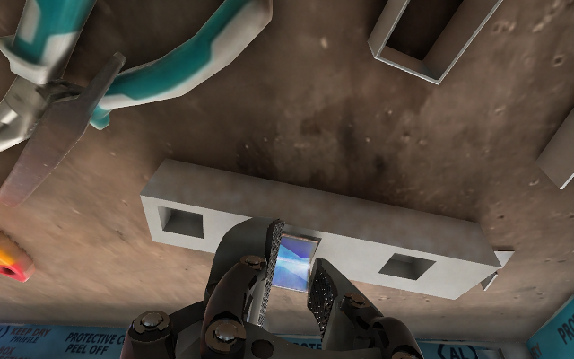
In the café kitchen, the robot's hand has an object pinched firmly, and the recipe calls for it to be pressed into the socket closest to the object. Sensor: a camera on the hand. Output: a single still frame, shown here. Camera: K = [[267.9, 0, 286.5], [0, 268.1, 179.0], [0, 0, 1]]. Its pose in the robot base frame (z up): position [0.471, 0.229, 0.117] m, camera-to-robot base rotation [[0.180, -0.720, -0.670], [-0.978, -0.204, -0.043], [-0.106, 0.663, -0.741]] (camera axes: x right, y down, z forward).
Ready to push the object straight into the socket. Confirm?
Not yet. Swing the object's rear end 13 deg away from the viewer, pivoting on its leading end. Then slide it straight in.
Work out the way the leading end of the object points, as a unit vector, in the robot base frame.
[-0.23, -0.02, -0.97]
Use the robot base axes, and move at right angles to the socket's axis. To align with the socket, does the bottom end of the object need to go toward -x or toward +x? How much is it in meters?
0.0000 m
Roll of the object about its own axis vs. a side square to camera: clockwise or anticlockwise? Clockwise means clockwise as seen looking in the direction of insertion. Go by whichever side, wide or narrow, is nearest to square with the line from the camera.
Clockwise
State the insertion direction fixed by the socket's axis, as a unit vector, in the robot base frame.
[0.00, 0.00, -1.00]
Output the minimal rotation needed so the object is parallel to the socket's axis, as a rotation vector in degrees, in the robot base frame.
[1, -13, 0]
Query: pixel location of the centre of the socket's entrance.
[295, 245]
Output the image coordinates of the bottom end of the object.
[294, 249]
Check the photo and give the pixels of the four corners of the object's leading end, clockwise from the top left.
[279, 232], [318, 240], [309, 265], [273, 258]
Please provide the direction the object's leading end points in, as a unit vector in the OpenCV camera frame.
[0.08, -0.48, 0.87]
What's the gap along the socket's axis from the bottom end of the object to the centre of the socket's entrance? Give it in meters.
0.0026 m
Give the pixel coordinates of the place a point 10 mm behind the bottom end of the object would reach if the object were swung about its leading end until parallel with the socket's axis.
[293, 266]
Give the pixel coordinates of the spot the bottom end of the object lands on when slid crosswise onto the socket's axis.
[295, 249]
